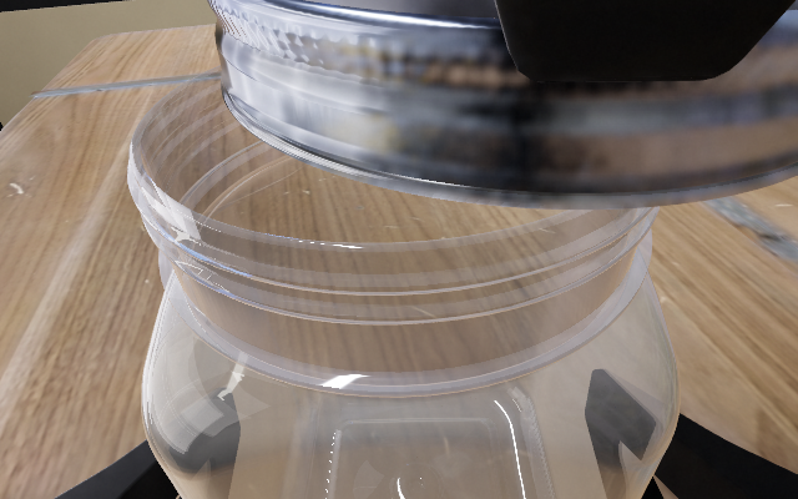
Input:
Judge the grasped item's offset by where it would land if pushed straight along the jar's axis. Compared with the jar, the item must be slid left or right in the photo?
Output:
Left

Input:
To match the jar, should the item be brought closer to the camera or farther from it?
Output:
Closer

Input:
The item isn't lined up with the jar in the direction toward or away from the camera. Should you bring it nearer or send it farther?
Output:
Nearer

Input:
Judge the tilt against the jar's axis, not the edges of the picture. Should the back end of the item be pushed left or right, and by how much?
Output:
Left, 2°
